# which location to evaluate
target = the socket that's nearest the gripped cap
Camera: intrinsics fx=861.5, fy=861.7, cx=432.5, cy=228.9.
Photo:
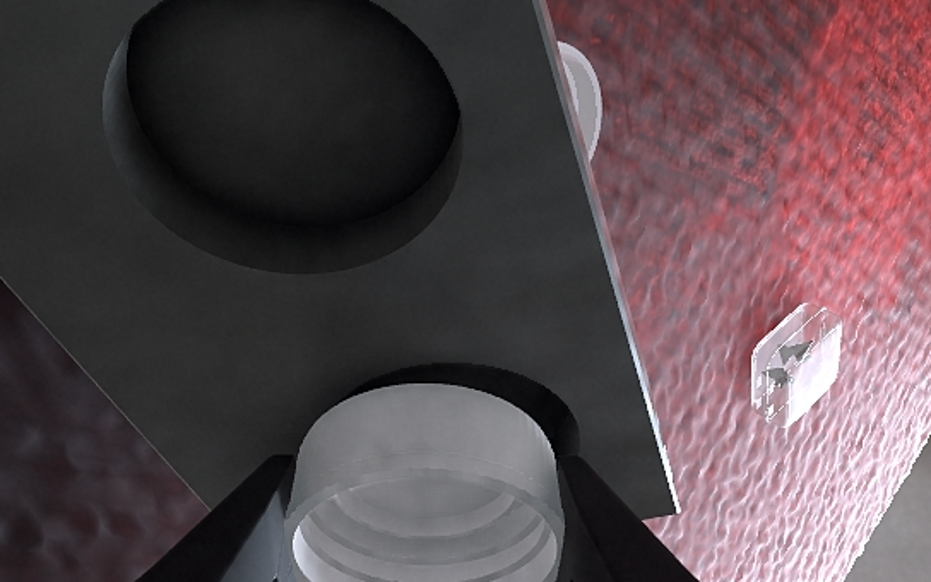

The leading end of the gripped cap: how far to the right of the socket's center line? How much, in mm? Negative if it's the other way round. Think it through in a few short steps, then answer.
Leading end at [426, 458], socket at [450, 449]
Gap along the axis ≈ 1.7 mm
Pushed straight in, it lands at [426, 448]
Its miss has a component of 23.4 px to the left
Scale that way ≈ 7.46 px/mm
Offset = 23.4 / 7.46 = 3.1 mm
Answer: -3.1

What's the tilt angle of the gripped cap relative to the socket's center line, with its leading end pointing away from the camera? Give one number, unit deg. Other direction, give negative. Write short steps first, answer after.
Leading end at [426, 458]
10 mm back along its center line: [425, 527]
If it were straight, that would be at [426, 527]
The difference has a component of 0.2 px nearer to the camera
At about 4.44 px/mm, that's 0.2 / 4.44 = 0.0 mm
Its rear end leans asin(0.0 / 10) = 0° that way
Answer: 0

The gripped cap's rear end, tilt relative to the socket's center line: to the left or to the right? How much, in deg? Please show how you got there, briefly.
Leading end at [426, 458]
10 mm back along its center line: [425, 527]
If it were straight, that would be at [426, 527]
The difference has a component of 0.7 px to the left
At about 8.09 px/mm, that's 0.7 / 8.09 = 0.1 mm
Its rear end leans asin(0.1 / 10) = 1° that way, so its leading end points to the right
Answer: Left, 1°

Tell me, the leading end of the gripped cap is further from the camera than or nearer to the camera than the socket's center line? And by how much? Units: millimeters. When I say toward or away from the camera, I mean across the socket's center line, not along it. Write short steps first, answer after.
Leading end at [426, 458], socket at [450, 449]
Gap along the axis ≈ 1.7 mm
Pushed straight in, it lands at [426, 448]
Its miss has a component of 1.2 px nearer to the camera
Scale that way ≈ 4.52 px/mm
Offset = 1.2 / 4.52 = 0.3 mm
Answer: Nearer, 0.3 mm
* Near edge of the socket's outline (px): [451, 362]
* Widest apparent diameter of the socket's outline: 260 px
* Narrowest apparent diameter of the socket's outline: 157 px
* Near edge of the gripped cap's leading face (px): [425, 375]
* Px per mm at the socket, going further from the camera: 4.5
